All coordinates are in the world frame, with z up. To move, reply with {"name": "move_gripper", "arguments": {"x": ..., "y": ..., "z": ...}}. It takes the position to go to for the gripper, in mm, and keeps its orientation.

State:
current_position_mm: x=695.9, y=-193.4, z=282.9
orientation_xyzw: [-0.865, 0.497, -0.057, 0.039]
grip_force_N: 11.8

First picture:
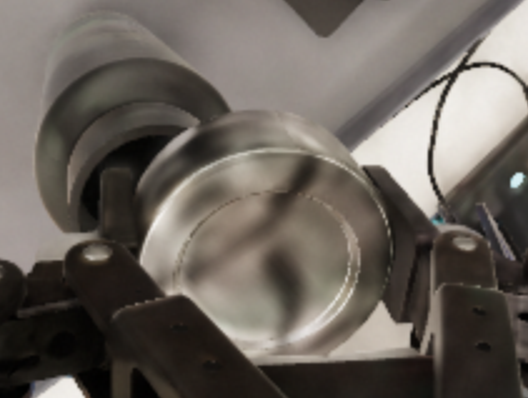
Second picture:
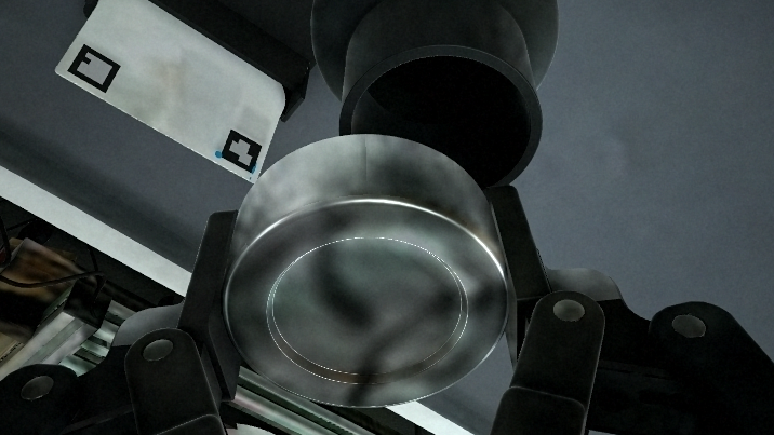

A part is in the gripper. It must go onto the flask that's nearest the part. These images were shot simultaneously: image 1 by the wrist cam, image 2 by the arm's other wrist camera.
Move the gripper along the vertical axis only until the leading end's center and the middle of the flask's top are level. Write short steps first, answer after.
Now at x=695.9, y=-193.4, z=282.9
Move by x=0.0, y=0.0, z=-28.9
x: 695.9 + 0.0 = 695.9
y: -193.4 + 0.0 = -193.4
z: 282.9 - 28.9 = 254.0
Answer: {"name": "move_gripper", "arguments": {"x": 695.9, "y": -193.4, "z": 254.0}}

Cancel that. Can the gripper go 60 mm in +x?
{"name": "move_gripper", "arguments": {"x": 755.9, "y": -193.4, "z": 282.9}}
